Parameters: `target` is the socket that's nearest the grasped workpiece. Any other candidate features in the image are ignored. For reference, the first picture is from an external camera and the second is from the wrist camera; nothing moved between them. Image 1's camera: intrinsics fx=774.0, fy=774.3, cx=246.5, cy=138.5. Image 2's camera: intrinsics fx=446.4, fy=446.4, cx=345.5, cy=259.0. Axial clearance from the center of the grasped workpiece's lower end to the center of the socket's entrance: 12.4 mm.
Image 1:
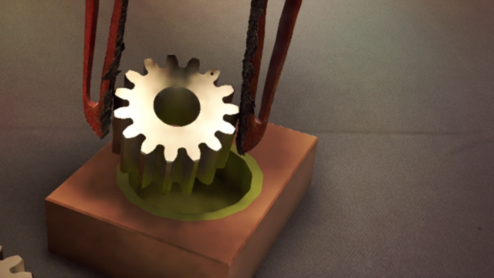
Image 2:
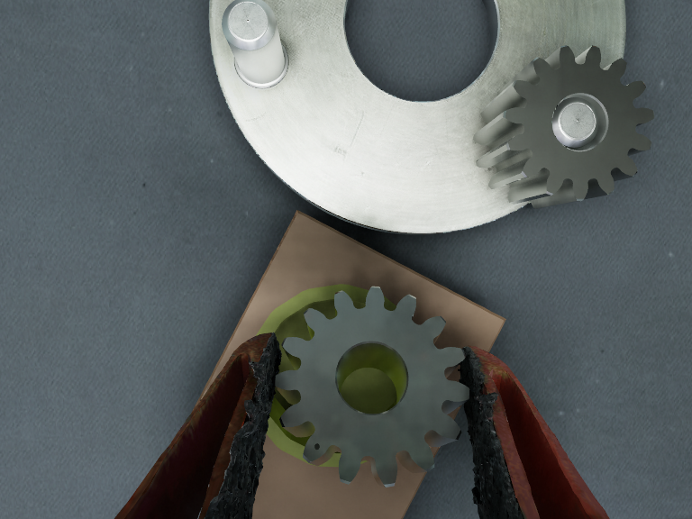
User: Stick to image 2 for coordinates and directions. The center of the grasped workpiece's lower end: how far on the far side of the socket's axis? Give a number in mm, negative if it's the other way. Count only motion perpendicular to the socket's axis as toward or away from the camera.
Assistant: 3.3

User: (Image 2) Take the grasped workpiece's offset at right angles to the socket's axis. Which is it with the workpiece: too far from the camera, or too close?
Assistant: Too far from the camera, 3.3 mm.

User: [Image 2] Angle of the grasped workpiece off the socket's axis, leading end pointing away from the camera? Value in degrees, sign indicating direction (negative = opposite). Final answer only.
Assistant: 28

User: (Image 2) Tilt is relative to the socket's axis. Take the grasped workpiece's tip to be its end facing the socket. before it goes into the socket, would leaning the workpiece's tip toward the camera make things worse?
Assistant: no
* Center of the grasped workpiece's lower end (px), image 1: (170, 142)
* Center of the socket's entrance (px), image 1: (190, 174)
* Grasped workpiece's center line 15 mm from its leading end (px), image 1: (174, 121)
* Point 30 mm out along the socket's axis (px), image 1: (194, 104)
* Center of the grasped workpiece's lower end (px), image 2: (368, 396)
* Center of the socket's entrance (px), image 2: (338, 376)
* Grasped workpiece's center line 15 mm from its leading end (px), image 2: (370, 385)
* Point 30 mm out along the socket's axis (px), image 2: (342, 414)
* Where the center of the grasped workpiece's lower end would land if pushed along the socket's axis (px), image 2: (364, 382)
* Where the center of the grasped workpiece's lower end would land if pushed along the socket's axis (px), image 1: (169, 170)
